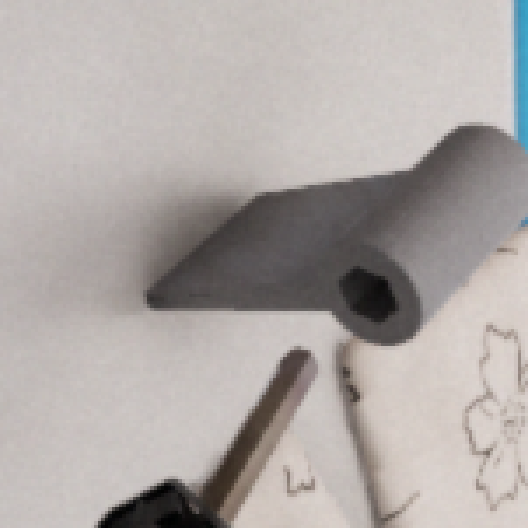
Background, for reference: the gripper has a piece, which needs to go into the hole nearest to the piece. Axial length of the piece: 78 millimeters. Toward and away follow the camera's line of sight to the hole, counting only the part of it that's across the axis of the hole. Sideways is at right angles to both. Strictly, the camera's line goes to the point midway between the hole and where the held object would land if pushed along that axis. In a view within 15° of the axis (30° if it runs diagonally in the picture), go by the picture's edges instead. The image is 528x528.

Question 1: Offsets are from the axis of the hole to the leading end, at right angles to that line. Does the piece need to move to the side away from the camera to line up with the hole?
Yes
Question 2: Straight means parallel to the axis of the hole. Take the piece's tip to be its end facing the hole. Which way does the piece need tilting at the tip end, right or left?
Right
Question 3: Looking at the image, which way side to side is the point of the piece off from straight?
Left
